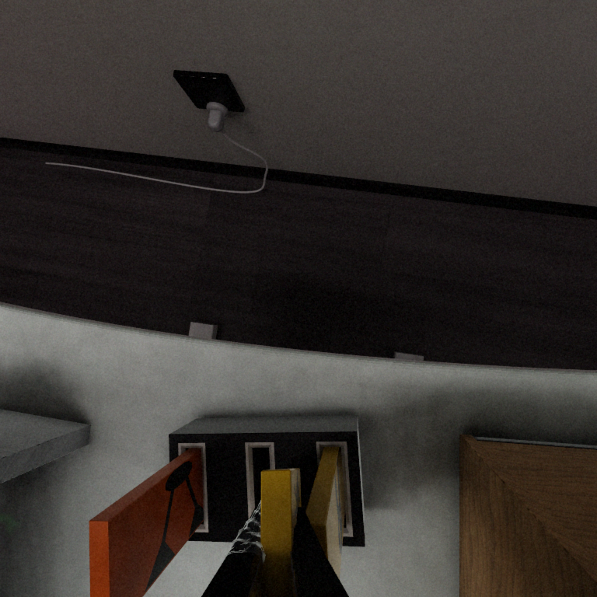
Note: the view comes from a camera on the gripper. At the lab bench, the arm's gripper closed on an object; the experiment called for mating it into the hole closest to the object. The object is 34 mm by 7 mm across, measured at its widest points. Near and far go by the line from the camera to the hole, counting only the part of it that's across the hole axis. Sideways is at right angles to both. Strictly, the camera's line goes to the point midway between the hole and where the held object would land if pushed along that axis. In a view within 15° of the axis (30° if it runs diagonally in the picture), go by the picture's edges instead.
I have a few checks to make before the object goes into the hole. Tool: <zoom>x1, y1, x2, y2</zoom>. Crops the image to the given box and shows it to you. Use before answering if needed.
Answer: <zoom>110, 317, 390, 597</zoom>
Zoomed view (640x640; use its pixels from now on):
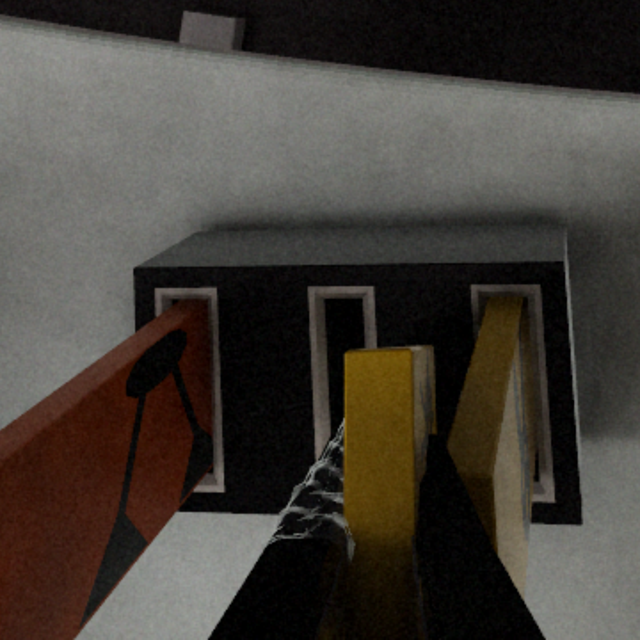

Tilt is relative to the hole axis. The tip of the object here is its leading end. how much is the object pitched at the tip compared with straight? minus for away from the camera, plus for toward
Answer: -22°

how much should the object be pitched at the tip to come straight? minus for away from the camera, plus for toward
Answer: +22°

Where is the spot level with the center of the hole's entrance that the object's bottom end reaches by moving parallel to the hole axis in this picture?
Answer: [425, 424]

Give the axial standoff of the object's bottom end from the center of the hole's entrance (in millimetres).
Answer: 7.5 mm

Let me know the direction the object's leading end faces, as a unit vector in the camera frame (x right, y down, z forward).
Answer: [0.03, 0.41, 0.91]

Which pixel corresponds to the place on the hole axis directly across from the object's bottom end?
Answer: [335, 406]

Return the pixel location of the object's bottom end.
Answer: [418, 443]

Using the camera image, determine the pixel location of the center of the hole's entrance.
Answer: [345, 390]

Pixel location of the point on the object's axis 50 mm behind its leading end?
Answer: [404, 482]

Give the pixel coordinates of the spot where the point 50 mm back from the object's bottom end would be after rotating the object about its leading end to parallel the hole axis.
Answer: [353, 626]

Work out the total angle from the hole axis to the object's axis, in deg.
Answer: 22°
